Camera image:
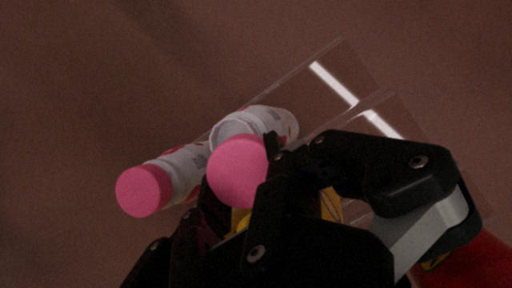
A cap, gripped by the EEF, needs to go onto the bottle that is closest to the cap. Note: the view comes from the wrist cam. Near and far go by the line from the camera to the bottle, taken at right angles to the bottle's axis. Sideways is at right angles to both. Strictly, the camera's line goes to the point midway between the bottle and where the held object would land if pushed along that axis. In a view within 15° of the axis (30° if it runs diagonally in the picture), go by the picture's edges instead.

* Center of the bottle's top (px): (231,141)
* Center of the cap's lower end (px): (246,166)
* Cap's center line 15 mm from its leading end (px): (242,172)
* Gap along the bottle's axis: 30.6 mm
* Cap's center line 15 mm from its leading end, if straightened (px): (239,170)
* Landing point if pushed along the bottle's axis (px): (257,158)
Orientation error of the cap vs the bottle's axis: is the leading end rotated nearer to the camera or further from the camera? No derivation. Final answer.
Further
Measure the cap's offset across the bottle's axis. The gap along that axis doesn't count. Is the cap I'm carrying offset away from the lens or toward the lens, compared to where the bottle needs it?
It's offset toward the lens.
